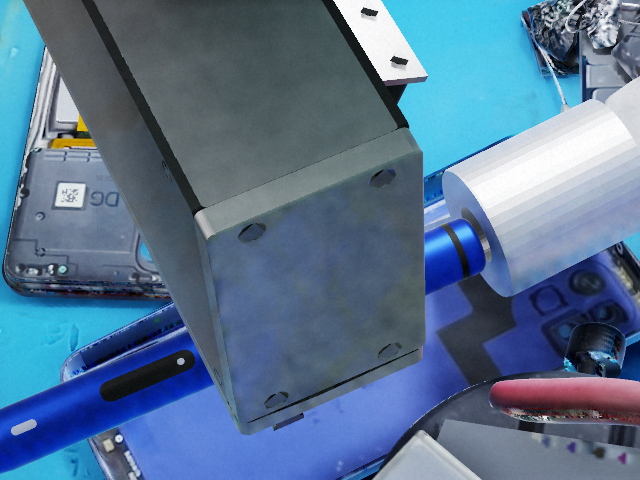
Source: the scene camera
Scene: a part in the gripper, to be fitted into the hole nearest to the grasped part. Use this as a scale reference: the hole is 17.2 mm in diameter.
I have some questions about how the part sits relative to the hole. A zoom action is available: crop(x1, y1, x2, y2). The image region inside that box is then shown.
crop(410, 160, 550, 300)
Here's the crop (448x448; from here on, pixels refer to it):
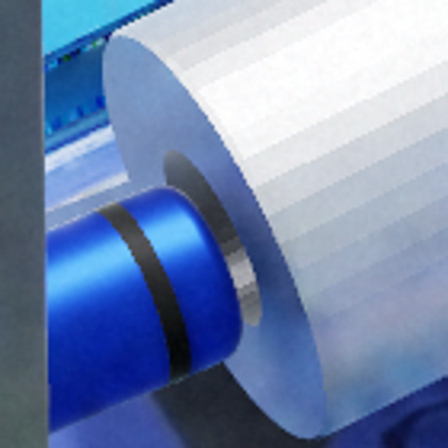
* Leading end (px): x=209, y=264
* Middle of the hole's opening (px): x=212, y=237
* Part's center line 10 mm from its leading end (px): x=105, y=308
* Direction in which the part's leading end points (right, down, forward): [0.91, -0.37, 0.19]
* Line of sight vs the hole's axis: 76°
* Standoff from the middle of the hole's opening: 3.2 mm
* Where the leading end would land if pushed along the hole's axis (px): x=241, y=248

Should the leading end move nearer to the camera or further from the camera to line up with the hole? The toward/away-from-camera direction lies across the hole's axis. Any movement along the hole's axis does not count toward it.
Further

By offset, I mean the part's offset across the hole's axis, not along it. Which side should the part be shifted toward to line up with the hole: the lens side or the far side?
the far side

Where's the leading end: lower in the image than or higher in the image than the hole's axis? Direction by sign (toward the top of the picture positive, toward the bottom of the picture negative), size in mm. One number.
-2.0

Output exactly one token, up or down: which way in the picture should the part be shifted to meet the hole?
up
